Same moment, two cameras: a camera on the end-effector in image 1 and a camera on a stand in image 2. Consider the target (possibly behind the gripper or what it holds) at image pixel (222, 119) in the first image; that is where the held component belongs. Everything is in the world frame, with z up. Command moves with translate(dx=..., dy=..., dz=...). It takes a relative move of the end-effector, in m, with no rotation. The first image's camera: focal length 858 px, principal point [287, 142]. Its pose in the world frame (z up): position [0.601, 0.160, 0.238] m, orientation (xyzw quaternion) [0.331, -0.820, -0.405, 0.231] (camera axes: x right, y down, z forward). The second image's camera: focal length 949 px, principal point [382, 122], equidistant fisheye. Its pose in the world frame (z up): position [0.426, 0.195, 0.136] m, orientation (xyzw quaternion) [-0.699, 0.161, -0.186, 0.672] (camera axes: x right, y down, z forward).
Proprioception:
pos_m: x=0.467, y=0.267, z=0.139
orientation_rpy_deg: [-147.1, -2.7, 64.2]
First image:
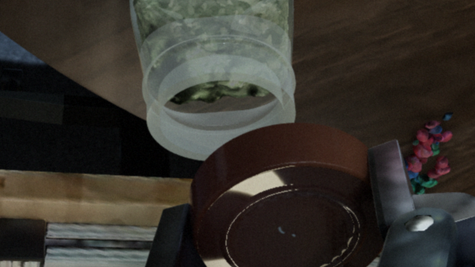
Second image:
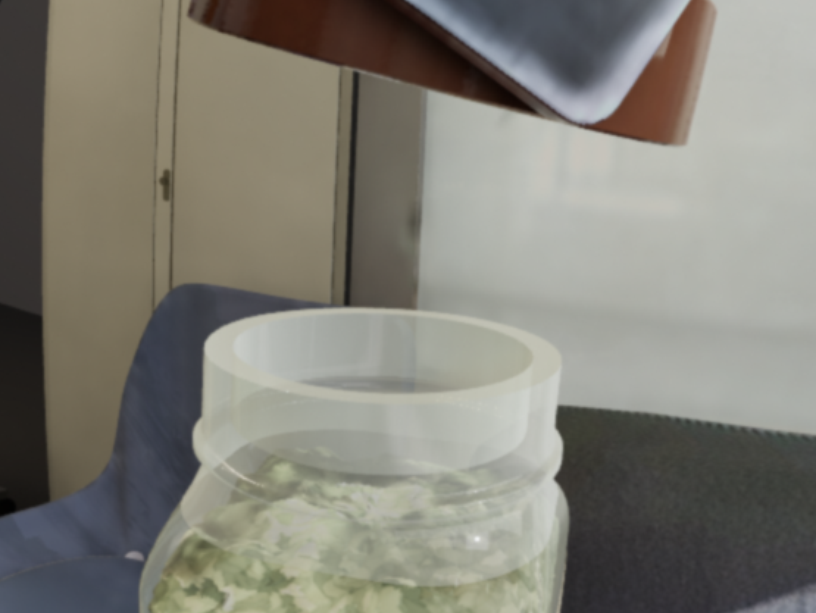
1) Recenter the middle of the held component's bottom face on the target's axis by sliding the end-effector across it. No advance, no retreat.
translate(dx=0.004, dy=0.015, dz=0.000)
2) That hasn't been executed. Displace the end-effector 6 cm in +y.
translate(dx=0.000, dy=0.060, dz=0.000)
